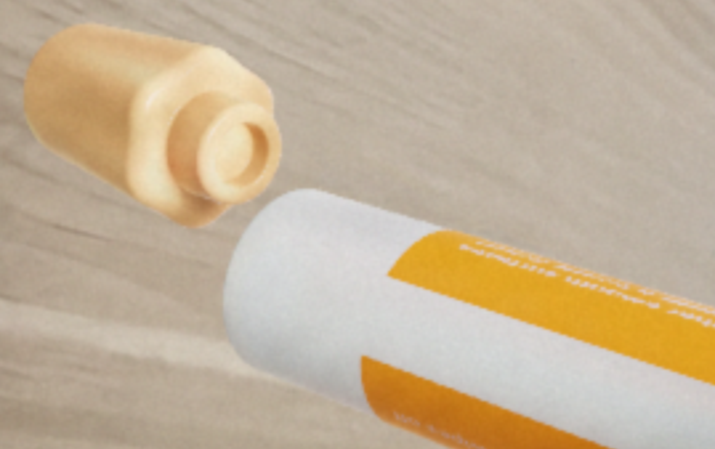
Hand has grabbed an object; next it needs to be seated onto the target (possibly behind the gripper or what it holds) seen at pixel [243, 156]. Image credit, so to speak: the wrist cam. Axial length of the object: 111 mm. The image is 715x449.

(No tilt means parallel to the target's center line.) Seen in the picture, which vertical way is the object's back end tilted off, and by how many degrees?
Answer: Up, 4°
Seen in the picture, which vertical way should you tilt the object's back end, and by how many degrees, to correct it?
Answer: Down, 4°
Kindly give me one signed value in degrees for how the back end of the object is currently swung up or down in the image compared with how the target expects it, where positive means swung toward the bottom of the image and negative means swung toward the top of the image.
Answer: -4°
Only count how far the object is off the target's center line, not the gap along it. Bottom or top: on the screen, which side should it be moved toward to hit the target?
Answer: top
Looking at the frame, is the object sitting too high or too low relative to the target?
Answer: Too low
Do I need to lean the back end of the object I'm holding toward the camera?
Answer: Yes.
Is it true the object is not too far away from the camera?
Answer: Yes
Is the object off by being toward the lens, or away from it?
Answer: Toward the lens, 4.0 mm.
